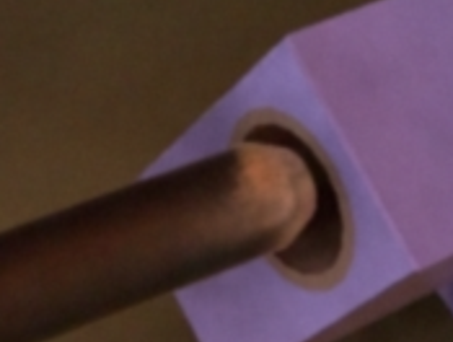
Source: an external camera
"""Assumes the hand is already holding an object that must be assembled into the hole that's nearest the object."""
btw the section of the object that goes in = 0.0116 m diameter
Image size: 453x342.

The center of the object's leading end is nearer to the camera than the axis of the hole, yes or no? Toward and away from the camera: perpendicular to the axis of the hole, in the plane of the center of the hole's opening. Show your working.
Leading end at [294, 183], hole at [288, 199]
Gap along the axis ≈ 3.3 mm
Pushed straight in, it lands at [317, 173]
Its miss has a component of 37.3 px nearer to the camera
Scale that way ≈ 5.32 px/mm
Offset = 37.3 / 5.32 = 7.0 mm
Final answer: yes
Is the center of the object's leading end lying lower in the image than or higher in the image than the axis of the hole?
higher
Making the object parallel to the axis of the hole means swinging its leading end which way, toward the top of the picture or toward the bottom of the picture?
up
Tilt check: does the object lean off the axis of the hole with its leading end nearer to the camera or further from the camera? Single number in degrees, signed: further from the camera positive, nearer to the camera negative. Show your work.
If it were straight, the object would be seen about 56° from end-on
It's seen about 60° from end-on
Its tail end leans 60 - 56 = 4° further from the camera, so its leading end points nearer to the camera
Final answer: -4
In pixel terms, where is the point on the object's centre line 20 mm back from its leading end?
[132, 245]
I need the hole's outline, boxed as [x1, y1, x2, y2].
[237, 122, 343, 275]
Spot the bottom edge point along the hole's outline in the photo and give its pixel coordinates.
[321, 275]
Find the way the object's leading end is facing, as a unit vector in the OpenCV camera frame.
[0.86, -0.26, 0.44]
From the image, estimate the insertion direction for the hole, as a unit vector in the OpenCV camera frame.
[0.82, -0.27, 0.51]
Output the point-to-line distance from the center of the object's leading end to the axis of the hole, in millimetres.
7.1
